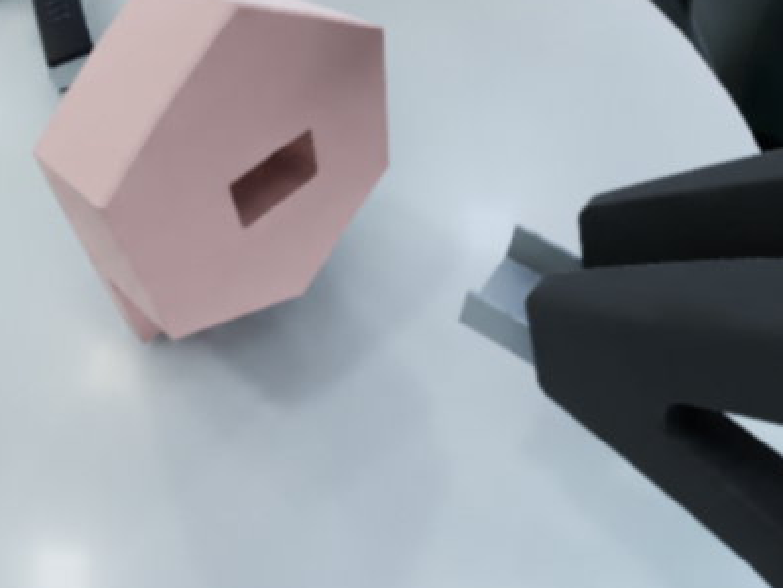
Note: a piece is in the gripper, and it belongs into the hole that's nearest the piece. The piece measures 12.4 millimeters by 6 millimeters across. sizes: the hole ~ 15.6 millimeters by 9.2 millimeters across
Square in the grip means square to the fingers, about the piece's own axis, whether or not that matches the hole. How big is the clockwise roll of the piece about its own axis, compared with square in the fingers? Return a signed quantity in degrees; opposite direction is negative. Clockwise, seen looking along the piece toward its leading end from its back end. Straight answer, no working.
2
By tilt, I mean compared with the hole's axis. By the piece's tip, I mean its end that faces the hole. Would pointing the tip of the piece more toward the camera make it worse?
Yes
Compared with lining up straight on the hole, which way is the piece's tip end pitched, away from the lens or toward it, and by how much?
Toward the lens, 9°
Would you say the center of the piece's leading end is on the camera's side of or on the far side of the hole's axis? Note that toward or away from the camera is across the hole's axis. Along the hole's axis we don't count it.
camera's side
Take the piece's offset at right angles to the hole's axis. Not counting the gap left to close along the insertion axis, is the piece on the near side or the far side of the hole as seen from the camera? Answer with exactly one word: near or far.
near
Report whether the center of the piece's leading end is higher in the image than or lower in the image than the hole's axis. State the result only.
higher
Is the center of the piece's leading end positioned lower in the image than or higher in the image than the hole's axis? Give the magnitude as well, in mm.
higher, 3.9 mm
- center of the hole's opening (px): (276, 179)
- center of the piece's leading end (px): (488, 272)
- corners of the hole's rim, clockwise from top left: (228, 185), (310, 128), (317, 174), (242, 231)
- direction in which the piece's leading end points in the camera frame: [-0.83, -0.51, 0.23]
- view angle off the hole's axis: 51°
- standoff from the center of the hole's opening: 35.7 mm
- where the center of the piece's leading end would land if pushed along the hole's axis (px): (273, 146)
